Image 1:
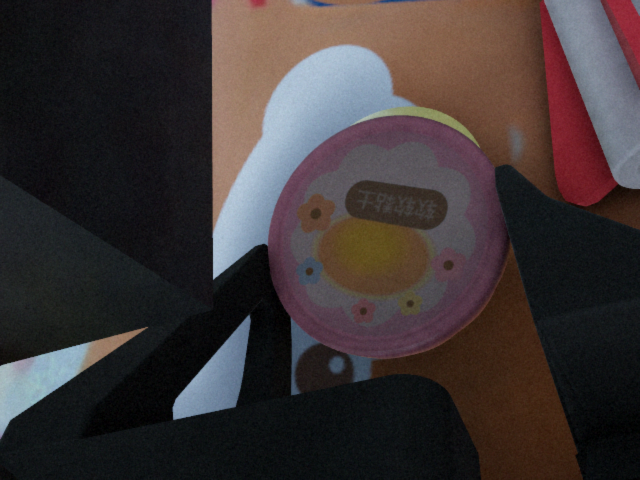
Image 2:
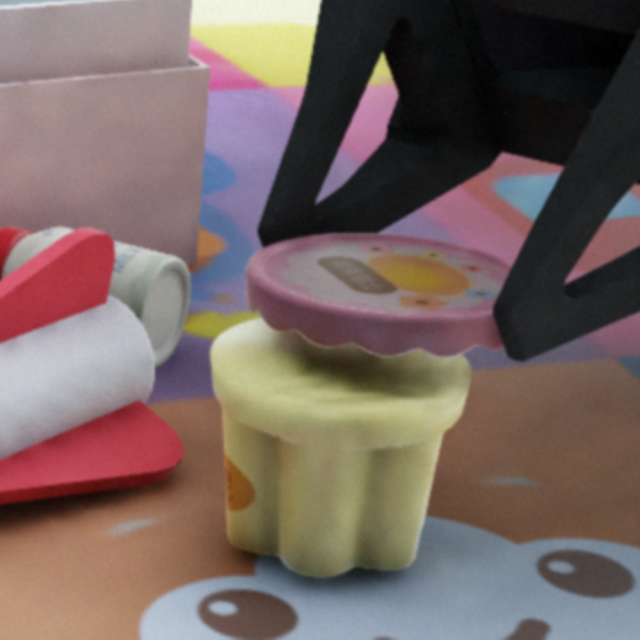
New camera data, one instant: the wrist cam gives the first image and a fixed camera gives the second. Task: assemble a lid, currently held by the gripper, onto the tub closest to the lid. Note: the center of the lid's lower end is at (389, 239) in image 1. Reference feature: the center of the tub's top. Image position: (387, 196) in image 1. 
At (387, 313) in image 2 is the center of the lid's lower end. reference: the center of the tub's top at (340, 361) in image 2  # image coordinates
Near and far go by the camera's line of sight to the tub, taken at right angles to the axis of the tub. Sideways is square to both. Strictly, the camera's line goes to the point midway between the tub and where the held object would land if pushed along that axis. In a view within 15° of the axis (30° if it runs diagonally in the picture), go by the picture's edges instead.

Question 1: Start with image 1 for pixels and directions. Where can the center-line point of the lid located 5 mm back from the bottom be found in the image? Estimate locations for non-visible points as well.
(382, 233)
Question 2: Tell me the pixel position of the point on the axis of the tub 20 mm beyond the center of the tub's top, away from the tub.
(354, 163)
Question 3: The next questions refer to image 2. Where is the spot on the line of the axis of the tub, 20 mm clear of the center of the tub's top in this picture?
(349, 267)
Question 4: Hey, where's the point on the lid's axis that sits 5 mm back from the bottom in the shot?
(389, 289)
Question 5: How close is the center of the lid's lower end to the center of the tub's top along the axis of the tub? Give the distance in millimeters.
6.4 mm
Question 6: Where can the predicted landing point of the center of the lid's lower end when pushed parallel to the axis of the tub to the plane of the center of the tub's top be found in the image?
(385, 342)
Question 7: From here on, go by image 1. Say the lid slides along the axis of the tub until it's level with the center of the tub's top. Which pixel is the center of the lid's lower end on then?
(399, 248)
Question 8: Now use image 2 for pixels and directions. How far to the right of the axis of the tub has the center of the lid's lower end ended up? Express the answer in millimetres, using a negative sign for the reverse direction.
8.4
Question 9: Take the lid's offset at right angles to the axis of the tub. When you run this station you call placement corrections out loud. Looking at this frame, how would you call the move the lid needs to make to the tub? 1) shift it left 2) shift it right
1
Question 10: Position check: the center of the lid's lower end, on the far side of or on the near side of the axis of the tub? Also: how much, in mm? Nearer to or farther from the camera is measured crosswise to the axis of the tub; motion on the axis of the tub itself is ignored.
12.2 mm to the far side
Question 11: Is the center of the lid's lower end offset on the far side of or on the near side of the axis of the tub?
Far side
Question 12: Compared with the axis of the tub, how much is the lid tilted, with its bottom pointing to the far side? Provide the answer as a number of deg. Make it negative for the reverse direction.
-3.9
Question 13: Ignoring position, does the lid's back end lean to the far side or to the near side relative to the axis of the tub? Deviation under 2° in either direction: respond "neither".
Far side
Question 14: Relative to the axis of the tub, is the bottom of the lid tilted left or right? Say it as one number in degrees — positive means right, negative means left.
0.7
